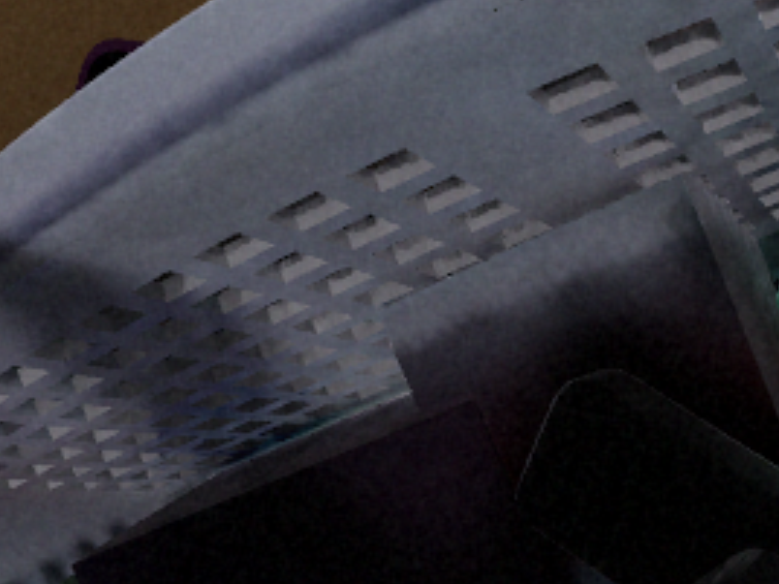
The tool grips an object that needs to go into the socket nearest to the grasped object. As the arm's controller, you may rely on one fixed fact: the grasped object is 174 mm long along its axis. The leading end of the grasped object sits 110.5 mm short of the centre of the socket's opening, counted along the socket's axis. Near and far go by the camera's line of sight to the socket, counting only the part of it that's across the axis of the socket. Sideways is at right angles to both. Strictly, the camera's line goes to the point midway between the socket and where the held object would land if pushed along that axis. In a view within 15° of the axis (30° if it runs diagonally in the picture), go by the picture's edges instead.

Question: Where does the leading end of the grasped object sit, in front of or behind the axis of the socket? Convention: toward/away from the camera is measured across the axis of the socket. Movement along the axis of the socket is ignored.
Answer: Behind

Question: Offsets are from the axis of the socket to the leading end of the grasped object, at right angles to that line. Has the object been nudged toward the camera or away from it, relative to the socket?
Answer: Away from it

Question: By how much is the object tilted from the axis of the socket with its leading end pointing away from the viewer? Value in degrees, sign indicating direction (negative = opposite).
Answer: 0
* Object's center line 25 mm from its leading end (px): [704, 533]
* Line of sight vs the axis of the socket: 38 degrees
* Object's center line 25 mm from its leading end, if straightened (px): [705, 533]
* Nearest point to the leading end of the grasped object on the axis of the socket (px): [538, 439]
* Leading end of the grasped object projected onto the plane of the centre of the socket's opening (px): [127, 114]
